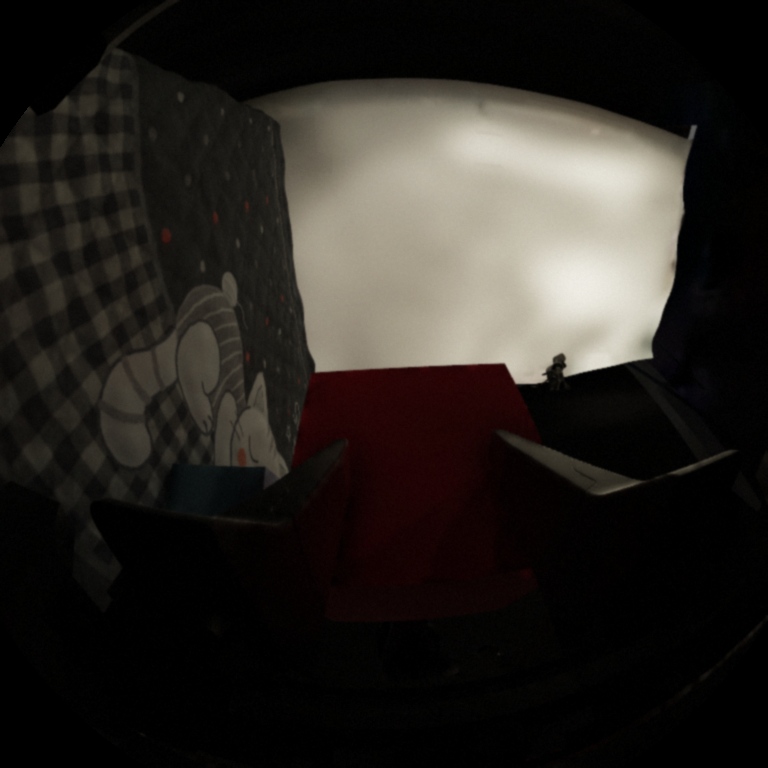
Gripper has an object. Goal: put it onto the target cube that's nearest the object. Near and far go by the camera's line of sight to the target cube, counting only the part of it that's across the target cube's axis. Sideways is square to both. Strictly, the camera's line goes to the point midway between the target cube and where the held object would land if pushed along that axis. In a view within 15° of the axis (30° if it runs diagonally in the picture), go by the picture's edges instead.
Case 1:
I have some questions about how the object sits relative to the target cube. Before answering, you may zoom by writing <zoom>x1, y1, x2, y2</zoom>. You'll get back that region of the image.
<zoom>110, 310, 500, 700</zoom>
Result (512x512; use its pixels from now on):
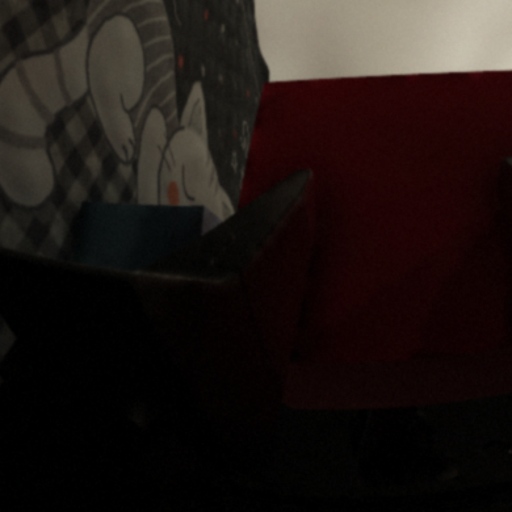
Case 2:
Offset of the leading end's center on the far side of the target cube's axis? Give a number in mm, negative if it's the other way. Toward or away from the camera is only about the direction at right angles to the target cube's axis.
-13
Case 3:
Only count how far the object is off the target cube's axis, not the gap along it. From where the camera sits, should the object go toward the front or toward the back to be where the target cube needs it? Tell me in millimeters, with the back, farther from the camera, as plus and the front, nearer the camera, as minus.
+13 mm
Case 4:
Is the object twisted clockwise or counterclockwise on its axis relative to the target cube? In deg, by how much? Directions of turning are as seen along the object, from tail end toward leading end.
clockwise, 18°
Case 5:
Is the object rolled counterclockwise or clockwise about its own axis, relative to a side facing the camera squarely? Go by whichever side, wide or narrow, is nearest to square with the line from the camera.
clockwise
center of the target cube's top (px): [224, 290]
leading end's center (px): [273, 265]
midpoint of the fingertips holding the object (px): [408, 183]
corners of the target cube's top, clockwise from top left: [204, 204], [245, 239], [243, 355], [196, 362]
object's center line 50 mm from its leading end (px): [404, 261]
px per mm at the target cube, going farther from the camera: 0.8
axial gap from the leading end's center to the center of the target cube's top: 25 mm
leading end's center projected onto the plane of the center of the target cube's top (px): [214, 263]
